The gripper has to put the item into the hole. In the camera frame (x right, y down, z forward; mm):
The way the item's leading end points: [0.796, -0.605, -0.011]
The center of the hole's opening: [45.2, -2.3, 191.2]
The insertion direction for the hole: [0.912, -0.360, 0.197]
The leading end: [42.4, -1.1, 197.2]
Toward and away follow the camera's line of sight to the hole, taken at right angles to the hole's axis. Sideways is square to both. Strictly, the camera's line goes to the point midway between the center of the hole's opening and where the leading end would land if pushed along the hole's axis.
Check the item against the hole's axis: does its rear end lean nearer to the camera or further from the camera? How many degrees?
13° further
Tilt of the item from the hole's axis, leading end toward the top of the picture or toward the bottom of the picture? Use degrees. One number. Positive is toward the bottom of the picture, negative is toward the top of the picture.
-15
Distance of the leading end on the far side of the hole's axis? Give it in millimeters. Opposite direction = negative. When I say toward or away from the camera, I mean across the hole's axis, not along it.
6.4
